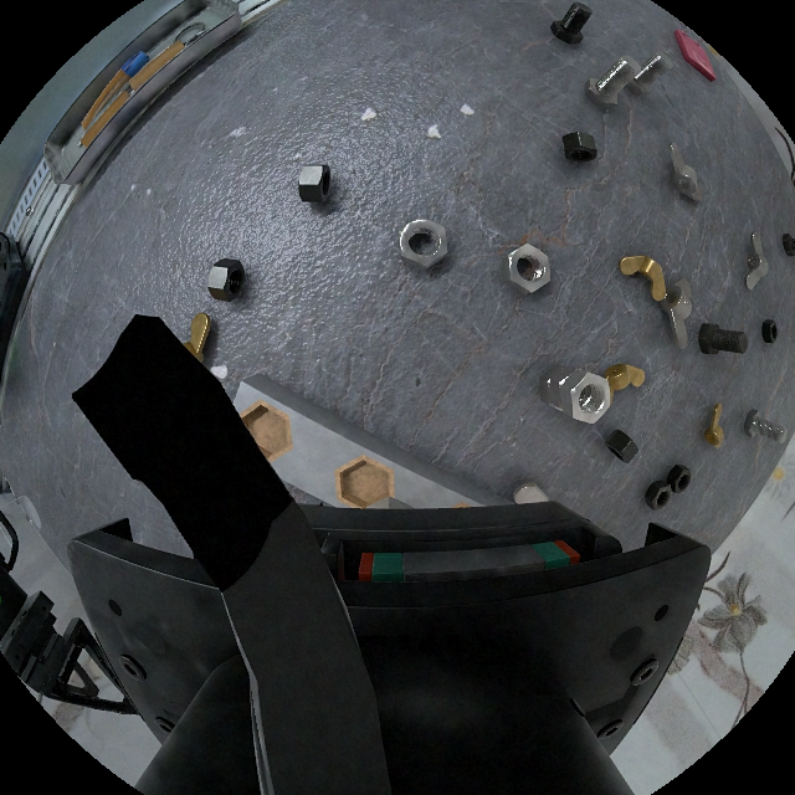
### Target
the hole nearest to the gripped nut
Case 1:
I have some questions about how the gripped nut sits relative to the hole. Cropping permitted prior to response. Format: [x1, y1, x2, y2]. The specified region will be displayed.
[280, 410, 460, 590]
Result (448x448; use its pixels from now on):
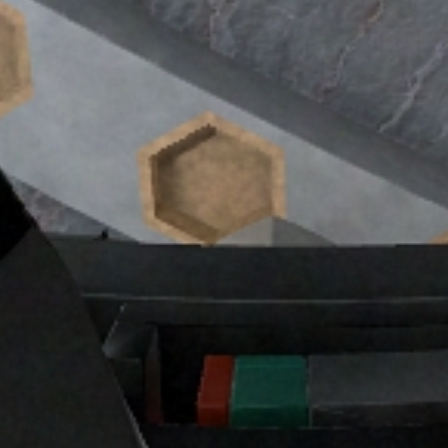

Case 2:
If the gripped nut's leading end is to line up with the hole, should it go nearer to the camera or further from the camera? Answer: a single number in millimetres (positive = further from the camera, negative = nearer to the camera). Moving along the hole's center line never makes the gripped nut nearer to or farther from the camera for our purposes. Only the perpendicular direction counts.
-1
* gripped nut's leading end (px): x=274, y=279
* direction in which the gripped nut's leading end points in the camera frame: [-0.01, -0.18, 0.98]
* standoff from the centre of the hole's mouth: 30 mm
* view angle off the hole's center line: 28°
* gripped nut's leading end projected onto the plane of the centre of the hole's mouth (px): x=276, y=197
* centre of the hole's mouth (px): x=211, y=188

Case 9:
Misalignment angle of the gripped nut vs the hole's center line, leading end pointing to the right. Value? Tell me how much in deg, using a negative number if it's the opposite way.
0

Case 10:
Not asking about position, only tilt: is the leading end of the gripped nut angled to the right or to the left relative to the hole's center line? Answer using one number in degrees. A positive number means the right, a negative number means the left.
0

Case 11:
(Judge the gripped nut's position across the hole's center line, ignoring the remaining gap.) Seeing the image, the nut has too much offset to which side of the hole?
The right

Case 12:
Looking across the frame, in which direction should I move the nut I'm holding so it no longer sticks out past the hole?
To the left.
